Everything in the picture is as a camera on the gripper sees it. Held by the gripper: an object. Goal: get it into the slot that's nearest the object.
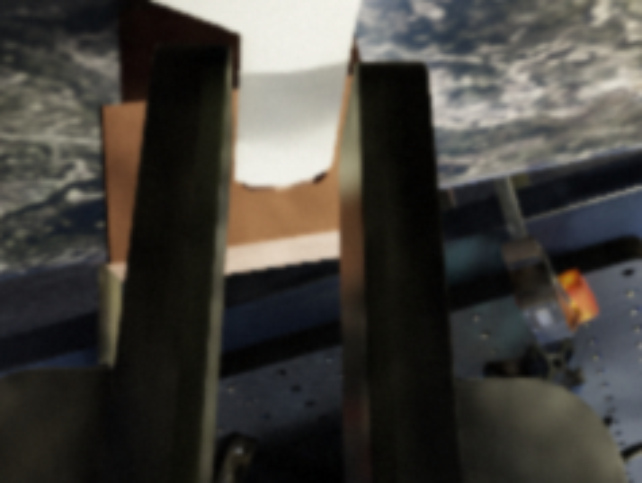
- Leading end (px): (284, 180)
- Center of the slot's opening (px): (285, 181)
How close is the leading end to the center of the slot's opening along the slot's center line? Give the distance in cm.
Can't tell exactly from nearly end-on: probably 2.30 to 4.20 cm. A look from the side would help.
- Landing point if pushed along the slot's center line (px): (275, 207)
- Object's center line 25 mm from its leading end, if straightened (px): (295, 142)
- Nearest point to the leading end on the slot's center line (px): (295, 149)
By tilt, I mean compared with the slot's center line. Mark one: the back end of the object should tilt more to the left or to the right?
right
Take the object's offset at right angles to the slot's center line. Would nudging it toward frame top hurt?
No
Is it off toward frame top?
No
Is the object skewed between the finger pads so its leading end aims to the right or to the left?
Right
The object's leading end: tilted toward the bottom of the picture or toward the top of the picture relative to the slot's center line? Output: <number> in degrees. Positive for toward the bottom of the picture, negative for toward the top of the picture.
-0.2
